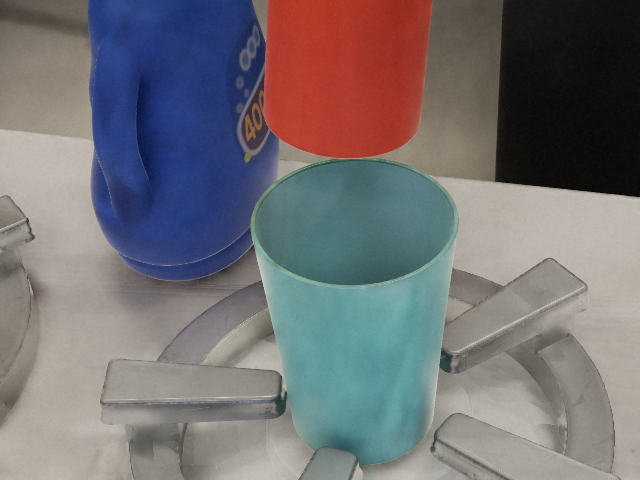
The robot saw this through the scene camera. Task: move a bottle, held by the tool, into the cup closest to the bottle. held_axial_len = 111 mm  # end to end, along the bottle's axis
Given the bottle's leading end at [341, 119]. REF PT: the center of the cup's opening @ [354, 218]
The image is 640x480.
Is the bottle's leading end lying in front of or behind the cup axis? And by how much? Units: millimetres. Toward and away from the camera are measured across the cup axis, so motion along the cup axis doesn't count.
in front, 0.4 mm
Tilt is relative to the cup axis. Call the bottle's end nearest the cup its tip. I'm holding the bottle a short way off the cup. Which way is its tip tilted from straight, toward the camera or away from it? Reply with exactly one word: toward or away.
toward
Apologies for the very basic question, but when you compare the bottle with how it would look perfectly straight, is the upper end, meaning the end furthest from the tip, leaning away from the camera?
Yes
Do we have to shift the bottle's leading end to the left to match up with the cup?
no
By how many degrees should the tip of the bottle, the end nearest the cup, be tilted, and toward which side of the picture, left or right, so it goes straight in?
6° to the right
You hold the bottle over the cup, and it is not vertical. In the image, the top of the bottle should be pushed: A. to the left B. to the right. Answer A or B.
A
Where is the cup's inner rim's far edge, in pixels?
[351, 159]
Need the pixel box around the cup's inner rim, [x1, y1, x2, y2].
[255, 159, 453, 284]
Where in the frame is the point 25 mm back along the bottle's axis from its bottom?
[348, 17]
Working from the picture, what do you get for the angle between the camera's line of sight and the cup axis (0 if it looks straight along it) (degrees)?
51°
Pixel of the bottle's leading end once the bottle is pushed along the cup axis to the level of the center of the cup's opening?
[346, 220]
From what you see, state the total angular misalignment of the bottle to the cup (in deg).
7°
